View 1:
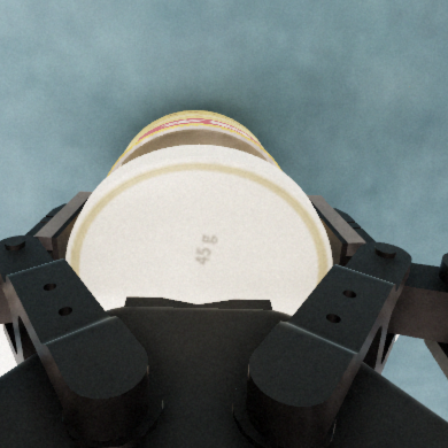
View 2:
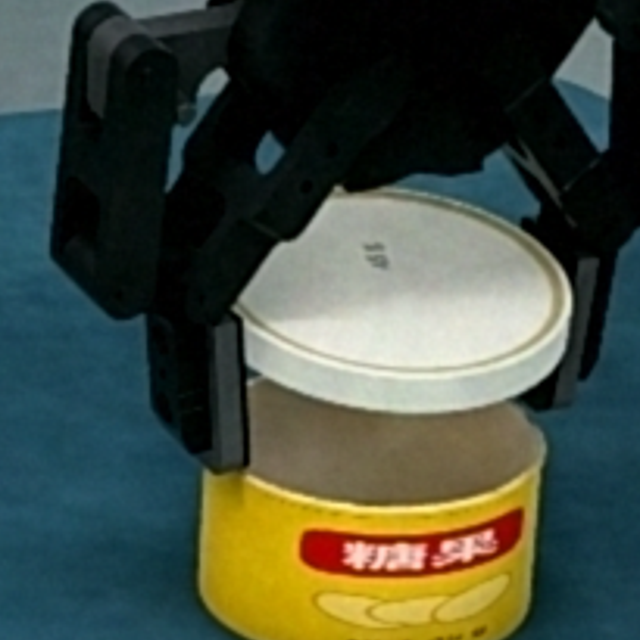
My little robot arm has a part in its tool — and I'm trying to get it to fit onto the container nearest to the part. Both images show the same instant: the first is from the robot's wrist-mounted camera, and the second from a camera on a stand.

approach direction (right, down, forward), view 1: [0.02, -0.29, 0.96]
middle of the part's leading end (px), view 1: (197, 261)
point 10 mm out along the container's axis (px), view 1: (195, 232)
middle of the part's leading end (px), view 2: (386, 315)
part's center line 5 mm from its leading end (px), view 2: (388, 294)
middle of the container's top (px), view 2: (374, 434)
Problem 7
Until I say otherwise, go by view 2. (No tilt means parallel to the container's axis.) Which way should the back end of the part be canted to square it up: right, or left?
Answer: It should be canted left.
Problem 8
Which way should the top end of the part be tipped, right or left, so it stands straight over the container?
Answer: It should be tipped left.
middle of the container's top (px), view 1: (195, 221)
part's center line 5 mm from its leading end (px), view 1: (197, 271)
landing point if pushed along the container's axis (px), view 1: (196, 223)
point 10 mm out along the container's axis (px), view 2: (377, 391)
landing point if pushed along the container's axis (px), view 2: (378, 435)
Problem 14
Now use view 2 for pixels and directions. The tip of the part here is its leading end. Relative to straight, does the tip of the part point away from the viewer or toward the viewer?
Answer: away
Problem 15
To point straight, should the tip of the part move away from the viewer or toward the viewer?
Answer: toward
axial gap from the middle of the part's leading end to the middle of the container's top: 27.9 mm
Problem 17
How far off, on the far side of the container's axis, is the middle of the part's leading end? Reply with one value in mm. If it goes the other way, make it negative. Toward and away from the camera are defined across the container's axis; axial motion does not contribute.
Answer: -0.6
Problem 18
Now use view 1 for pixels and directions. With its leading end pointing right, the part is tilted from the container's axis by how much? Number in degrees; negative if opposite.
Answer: +1
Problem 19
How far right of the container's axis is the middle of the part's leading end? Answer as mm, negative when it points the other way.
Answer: +0.4
